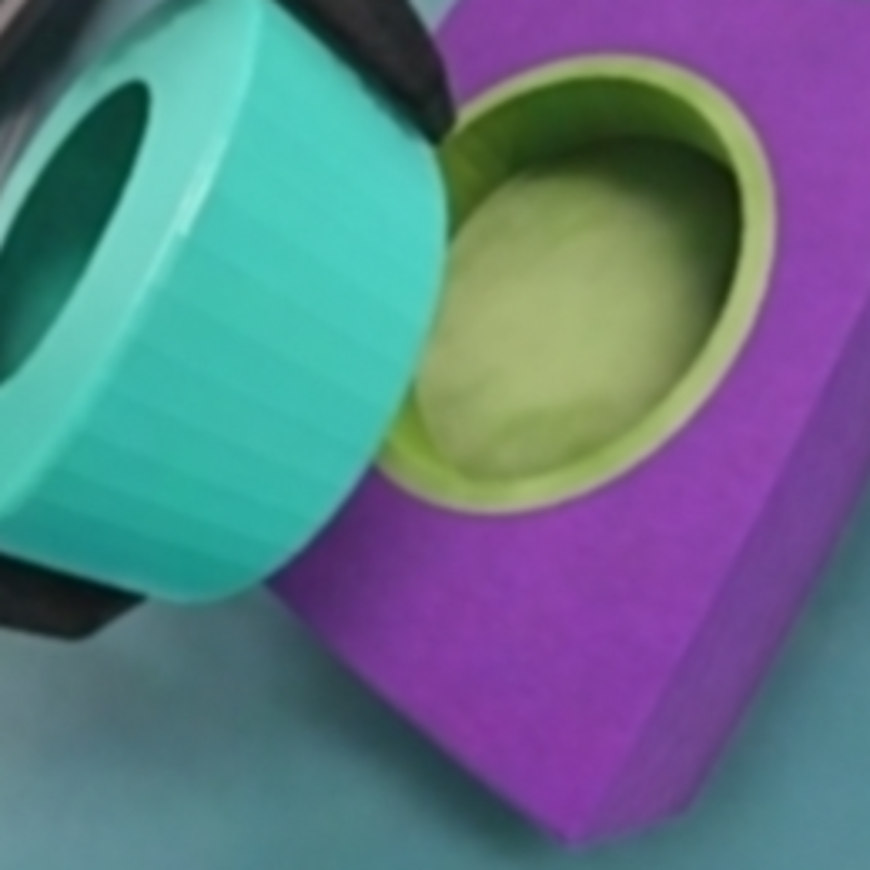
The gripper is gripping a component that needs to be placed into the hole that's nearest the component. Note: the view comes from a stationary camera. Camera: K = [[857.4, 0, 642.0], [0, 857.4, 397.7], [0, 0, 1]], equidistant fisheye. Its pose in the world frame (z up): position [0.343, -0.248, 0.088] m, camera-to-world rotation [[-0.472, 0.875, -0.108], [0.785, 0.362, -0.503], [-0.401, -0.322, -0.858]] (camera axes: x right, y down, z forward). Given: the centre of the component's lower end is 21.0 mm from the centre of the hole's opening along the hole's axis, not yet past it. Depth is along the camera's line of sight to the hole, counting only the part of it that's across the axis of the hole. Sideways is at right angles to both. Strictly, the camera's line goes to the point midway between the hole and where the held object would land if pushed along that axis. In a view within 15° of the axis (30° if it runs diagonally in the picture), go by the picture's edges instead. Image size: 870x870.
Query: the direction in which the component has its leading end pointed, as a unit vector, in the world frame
[0.01, 0.06, -1.00]
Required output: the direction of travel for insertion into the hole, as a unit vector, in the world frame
[0.00, 0.00, -1.00]
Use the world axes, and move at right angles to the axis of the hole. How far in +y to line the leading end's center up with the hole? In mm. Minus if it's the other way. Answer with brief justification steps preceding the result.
Move down in the image ≈ -19.5 mm, along [1.00, -0.10, 0.00]
Move away from the camera ≈ -1.9 mm, along [-0.10, -1.00, 0.00]
y: -19.5 × -0.1 + -1.9 × -1.0 = 3.8 mm
Answer: 3.8
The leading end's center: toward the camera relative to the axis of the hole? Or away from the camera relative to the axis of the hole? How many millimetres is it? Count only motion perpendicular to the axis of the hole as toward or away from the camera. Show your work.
Leading end at (243, 337), hole at (524, 258)
Gap along the axis ≈ 21.0 mm
Pushed straight in, it lands at (401, 417)
Its miss has a component of 14.5 px away from the camera
Scale that way ≈ 7.49 px/mm
Offset = 14.5 / 7.49 = 1.9 mm
Answer: away, 1.9 mm
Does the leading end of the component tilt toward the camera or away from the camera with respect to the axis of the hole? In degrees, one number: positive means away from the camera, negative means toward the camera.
-4
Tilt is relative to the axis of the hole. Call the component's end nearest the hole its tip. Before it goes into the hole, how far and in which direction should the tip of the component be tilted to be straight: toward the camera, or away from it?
4° away from the camera
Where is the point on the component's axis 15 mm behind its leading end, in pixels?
(93, 253)
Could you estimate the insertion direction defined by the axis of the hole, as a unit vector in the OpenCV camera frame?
[0.40, 0.32, 0.86]
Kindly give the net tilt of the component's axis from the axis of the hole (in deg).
4°
